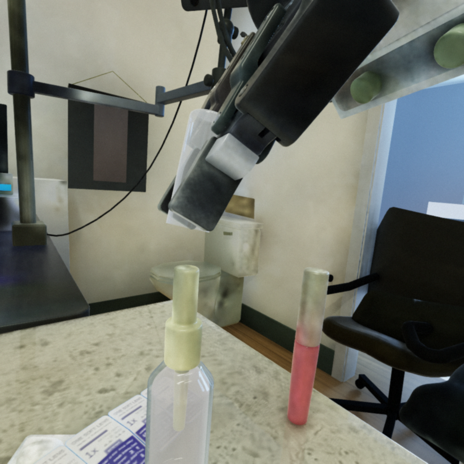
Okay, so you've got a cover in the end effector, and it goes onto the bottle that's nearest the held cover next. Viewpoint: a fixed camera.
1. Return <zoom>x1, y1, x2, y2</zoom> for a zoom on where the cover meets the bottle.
<zoom>150, 200, 250, 300</zoom>
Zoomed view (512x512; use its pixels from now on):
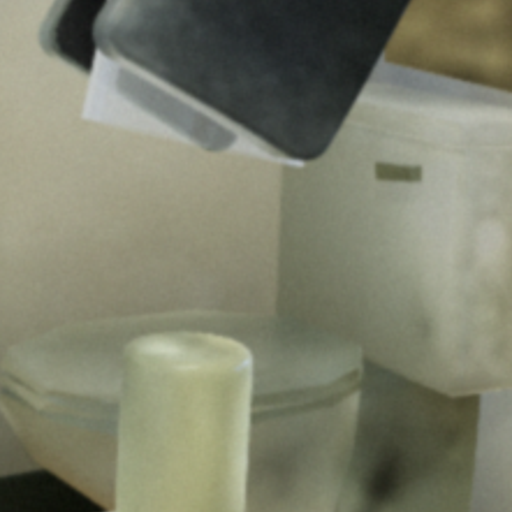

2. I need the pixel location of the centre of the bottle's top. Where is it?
[188, 346]

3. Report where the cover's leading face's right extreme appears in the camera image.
[303, 166]

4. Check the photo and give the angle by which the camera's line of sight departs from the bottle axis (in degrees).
74°

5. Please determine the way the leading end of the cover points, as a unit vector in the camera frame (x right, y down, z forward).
[-0.22, 0.98, 0.01]

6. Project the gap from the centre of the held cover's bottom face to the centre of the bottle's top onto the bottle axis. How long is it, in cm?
1.8 cm

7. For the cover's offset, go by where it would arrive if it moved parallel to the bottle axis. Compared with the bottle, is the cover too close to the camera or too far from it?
Too far

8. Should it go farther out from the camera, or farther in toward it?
Farther in toward the camera, 5 mm.

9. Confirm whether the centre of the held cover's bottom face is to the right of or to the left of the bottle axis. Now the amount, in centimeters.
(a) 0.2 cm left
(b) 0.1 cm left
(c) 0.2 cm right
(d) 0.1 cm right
b

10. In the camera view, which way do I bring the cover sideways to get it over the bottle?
To the right

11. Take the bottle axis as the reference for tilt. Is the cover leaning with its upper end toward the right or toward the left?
Its upper end is leaning toward the right.

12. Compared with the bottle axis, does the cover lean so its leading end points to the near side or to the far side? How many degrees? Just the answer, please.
Near side, 7°

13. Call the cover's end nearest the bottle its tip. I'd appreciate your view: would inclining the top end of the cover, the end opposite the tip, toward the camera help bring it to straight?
Yes
